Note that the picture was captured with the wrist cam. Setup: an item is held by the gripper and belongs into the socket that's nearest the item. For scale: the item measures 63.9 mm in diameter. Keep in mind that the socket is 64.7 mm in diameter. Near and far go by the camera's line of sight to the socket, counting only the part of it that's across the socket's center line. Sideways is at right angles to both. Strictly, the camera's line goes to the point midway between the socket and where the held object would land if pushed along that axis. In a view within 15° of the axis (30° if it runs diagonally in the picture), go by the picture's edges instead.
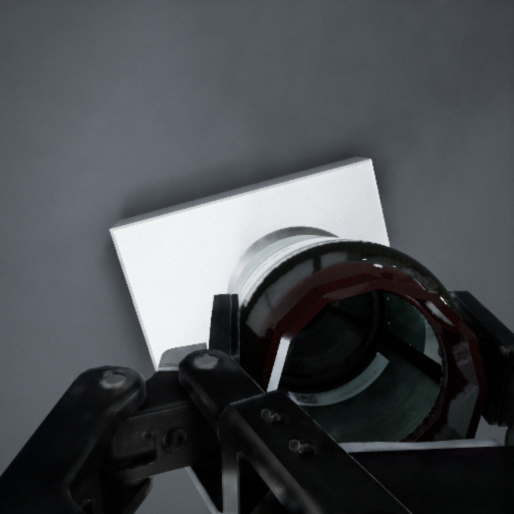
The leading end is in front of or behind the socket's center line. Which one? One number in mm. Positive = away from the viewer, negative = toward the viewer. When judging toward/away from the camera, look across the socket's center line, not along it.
0.9
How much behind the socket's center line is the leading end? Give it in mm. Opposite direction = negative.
0.9
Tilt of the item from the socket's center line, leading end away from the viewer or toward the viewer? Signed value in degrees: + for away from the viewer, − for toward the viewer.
8
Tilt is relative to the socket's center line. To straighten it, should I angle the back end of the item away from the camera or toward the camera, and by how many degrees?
Away from the camera, 8 degrees
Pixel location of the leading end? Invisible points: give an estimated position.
(305,310)
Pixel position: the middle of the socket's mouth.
(298,297)
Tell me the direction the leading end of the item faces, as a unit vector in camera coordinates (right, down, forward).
[-0.05, -0.06, 1.00]
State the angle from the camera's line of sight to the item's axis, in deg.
12
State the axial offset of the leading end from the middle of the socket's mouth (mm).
17.6
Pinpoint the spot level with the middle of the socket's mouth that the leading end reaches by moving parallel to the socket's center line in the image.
(299,299)
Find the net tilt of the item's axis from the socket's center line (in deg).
9
